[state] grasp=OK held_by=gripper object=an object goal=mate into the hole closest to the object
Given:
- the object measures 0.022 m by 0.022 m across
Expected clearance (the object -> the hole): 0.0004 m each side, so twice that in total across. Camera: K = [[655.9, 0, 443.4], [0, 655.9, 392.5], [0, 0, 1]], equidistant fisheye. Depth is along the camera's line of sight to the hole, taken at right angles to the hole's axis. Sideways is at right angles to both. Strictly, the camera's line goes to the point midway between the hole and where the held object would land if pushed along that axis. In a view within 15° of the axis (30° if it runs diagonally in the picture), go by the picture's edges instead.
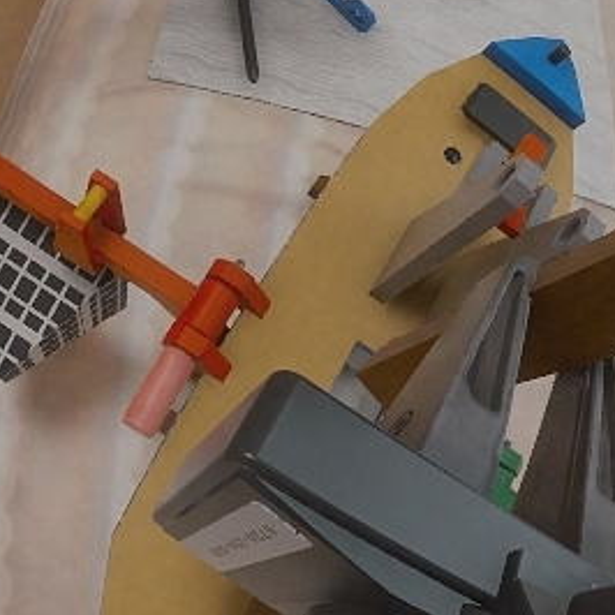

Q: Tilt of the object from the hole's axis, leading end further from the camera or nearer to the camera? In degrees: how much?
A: nearer, 1°
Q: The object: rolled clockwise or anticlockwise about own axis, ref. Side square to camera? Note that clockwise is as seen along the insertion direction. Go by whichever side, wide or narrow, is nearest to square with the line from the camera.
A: anticlockwise
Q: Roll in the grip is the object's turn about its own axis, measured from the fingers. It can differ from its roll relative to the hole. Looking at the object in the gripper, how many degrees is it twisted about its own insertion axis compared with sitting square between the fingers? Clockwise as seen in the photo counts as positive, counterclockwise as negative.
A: 15°
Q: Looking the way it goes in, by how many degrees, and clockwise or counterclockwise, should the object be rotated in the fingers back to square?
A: It should be rotated 15° counterclockwise back to square.
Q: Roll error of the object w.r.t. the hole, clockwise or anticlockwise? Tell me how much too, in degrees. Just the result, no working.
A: clockwise, 16°
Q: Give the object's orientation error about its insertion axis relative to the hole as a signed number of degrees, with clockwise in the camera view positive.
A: 16°
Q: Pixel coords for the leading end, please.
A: (390,377)
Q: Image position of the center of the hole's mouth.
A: (364,387)
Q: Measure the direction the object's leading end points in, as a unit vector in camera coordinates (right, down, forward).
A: [-0.50, 0.16, 0.85]
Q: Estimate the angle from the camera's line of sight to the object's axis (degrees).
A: 28°
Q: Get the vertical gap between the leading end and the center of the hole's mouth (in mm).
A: 26.6 mm
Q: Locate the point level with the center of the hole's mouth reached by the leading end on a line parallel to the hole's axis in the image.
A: (363,389)
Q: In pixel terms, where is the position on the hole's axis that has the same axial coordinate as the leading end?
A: (391,376)
